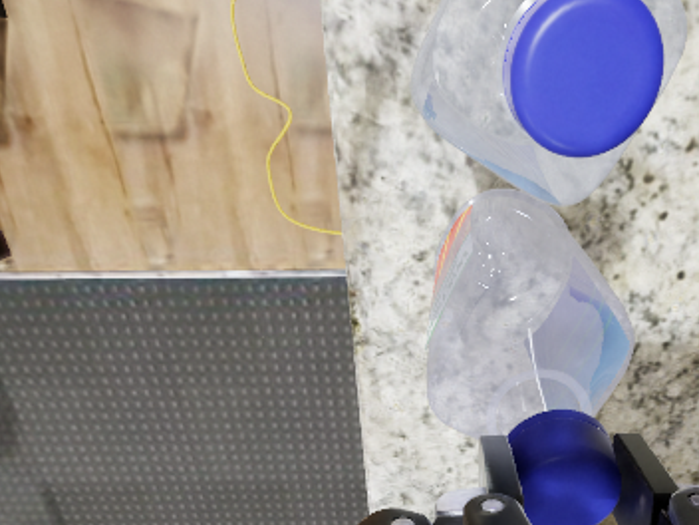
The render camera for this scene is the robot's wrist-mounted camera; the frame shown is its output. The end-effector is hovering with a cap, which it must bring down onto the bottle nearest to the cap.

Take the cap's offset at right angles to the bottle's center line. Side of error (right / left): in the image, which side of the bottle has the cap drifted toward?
Right

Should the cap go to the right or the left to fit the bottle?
It should go to the left.

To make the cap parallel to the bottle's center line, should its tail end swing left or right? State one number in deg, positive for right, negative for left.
+1

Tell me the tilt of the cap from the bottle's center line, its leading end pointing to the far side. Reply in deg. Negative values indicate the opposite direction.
-5

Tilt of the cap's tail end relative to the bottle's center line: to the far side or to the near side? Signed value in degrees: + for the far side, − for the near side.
+5
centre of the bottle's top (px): [544, 443]
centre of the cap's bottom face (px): [554, 454]
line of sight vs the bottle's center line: 35 degrees
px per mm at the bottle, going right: 3.5
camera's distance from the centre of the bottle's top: 18.1 cm

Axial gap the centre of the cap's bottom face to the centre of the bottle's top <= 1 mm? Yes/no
no
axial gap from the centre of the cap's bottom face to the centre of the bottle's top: 6 mm
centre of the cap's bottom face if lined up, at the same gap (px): [547, 456]
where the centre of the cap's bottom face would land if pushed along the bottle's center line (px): [551, 441]
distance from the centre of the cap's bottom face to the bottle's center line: 2 mm
